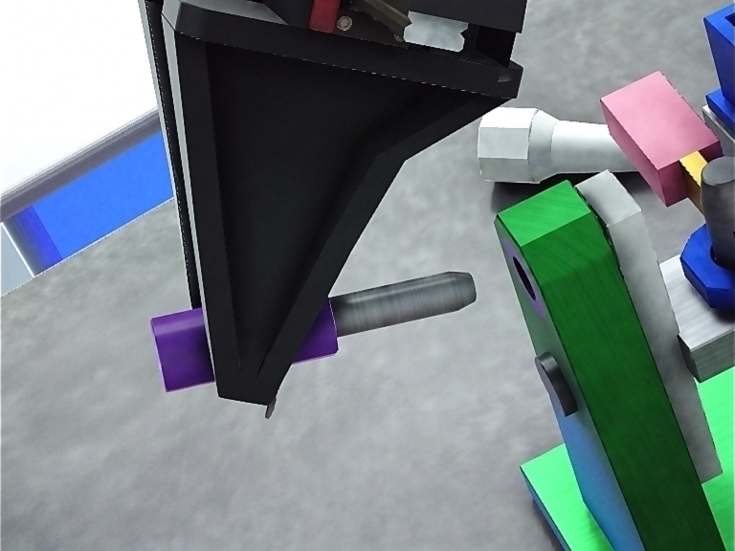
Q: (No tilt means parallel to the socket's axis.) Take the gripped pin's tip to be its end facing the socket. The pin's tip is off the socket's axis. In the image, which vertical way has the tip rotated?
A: Down
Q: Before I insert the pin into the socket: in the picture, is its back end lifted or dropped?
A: Lifted
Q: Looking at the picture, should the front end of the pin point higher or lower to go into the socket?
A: higher
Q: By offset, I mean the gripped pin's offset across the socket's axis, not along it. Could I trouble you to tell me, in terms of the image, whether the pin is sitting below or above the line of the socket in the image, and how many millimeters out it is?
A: Above, 3.3 mm
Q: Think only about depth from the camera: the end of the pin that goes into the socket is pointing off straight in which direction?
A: Away from the camera
